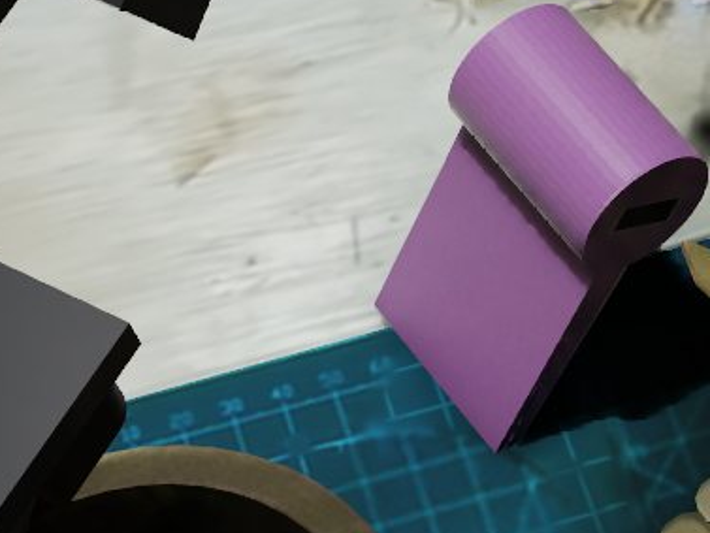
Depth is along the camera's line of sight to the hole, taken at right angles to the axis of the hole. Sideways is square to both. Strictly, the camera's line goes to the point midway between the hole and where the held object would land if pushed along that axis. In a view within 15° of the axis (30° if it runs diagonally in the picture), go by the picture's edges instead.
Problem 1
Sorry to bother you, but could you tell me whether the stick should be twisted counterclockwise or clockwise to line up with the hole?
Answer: Clockwise
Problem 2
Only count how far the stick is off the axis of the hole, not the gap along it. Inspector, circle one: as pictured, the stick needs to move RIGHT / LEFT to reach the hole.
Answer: Left
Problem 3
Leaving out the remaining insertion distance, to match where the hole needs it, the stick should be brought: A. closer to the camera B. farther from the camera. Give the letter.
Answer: B
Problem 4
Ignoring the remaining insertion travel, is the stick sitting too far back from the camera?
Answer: No.
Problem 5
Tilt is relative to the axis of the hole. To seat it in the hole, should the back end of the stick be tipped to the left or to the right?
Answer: left
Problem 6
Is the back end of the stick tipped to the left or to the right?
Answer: right
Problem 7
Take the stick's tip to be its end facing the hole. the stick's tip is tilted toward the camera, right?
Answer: no
